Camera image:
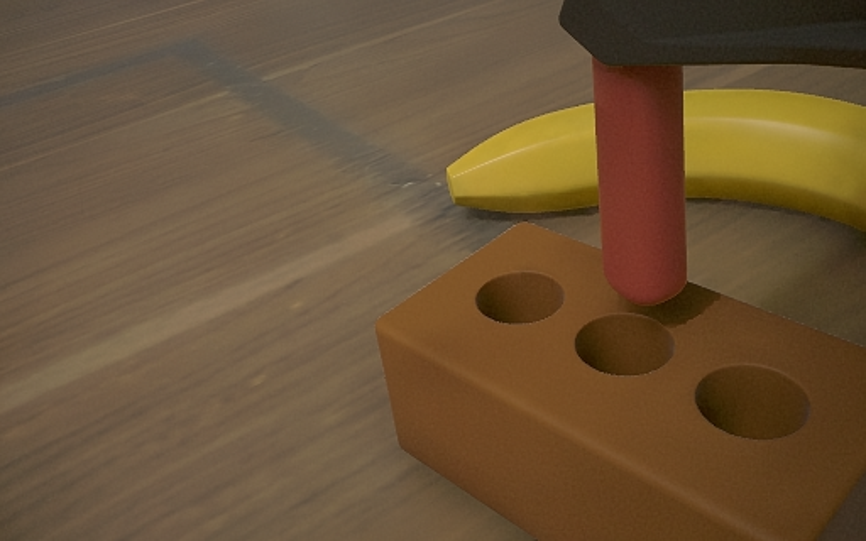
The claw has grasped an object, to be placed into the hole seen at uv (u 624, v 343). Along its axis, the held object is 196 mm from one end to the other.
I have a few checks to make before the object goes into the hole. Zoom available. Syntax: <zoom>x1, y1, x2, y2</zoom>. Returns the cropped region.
<zoom>346, 0, 866, 520</zoom>
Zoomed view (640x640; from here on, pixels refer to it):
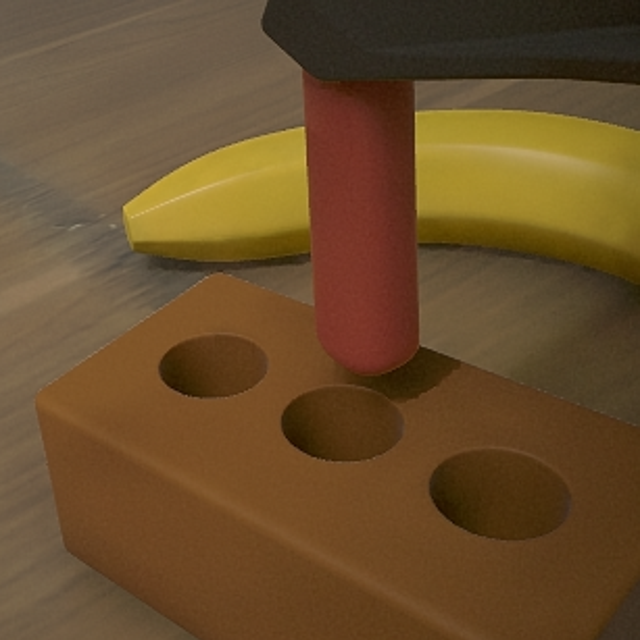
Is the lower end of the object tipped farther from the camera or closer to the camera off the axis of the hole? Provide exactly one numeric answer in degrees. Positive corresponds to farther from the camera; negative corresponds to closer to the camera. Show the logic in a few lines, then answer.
Lower end at [367, 360]
30 mm back along its center line: [373, 205]
If it were straight, that would be at [372, 204]
The difference has a component of 1.4 px closer to the camera
At about 3.1 px/mm, that's 1.4 / 3.1 = 0.5 mm
Its top leans asin(0.5 / 30) = 1° that way, so its lower end points farther from the camera
Final answer: 1
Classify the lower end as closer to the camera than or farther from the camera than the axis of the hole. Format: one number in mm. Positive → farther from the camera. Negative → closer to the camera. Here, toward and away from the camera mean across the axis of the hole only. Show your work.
Lower end at [367, 360], hole at [342, 421]
Gap along the axis ≈ 6.1 mm
Pushed straight in, it lands at [366, 388]
Its miss has a component of 33.8 px farther from the camera
Scale that way ≈ 3.69 px/mm
Offset = 33.8 / 3.69 = 9.2 mm
Final answer: 9.2
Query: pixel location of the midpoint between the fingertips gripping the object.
[334, 30]
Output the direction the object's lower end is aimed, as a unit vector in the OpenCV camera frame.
[0.11, 0.81, 0.58]
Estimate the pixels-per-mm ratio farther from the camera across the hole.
3.8
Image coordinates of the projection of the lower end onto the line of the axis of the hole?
[342, 393]
